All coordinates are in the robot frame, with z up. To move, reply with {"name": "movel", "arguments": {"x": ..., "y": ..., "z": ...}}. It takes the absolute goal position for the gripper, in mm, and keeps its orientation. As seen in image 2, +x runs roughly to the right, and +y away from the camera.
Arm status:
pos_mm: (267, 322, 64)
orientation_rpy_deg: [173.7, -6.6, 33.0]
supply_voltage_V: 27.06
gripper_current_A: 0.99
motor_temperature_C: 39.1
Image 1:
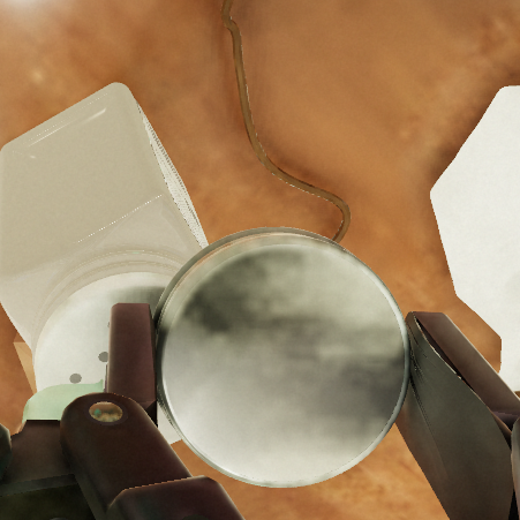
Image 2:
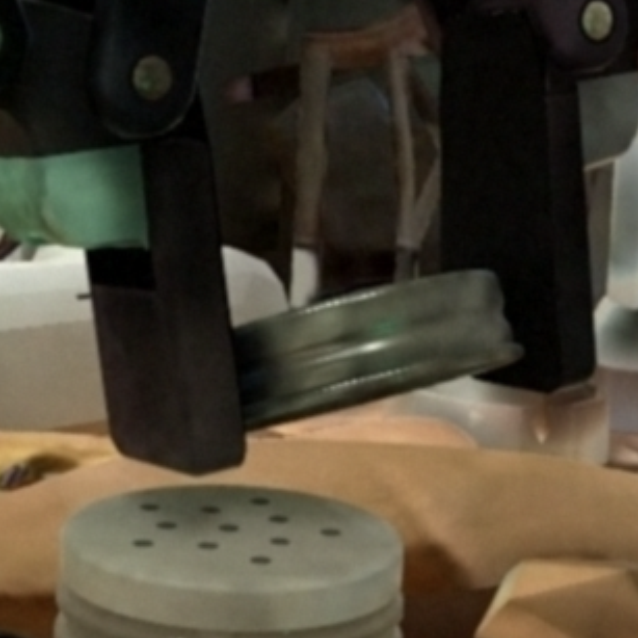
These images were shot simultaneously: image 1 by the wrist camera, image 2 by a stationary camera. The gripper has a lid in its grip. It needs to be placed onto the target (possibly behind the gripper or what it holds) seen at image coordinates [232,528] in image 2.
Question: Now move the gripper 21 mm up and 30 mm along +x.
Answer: {"name": "movel", "arguments": {"x": 297, "y": 322, "z": 85}}
